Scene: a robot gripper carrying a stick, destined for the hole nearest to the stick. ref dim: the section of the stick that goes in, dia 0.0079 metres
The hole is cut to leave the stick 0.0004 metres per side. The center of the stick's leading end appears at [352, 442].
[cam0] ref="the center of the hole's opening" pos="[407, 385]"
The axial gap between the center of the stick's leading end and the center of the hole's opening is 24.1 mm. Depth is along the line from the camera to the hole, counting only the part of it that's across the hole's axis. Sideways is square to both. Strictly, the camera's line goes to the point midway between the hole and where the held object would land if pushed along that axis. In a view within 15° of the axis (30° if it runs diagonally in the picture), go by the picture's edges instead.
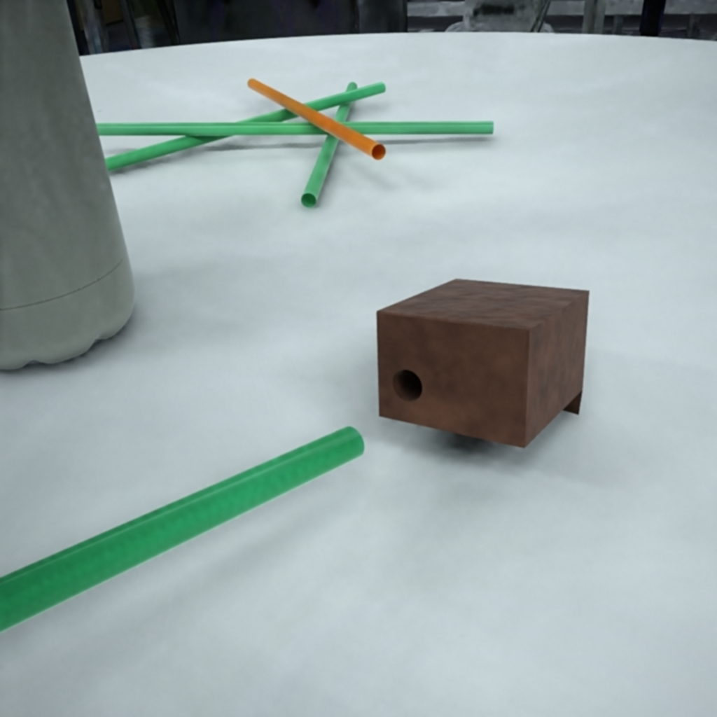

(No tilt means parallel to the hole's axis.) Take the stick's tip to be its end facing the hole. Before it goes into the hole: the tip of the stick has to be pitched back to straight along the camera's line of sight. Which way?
Away from the lens

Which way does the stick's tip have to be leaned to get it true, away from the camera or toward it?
Away

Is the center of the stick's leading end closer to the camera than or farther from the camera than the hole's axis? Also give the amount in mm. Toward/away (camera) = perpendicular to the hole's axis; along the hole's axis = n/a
5 mm farther

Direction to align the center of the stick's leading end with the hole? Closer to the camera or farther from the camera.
closer

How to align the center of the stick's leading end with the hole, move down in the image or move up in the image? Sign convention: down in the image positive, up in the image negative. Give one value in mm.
-5

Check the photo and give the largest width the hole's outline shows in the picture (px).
34

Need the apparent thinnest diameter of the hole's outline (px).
27

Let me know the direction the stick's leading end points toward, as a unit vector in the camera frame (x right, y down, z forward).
[0.68, -0.23, 0.70]

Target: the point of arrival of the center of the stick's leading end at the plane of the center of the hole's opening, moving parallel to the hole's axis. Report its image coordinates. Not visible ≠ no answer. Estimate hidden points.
[404, 408]
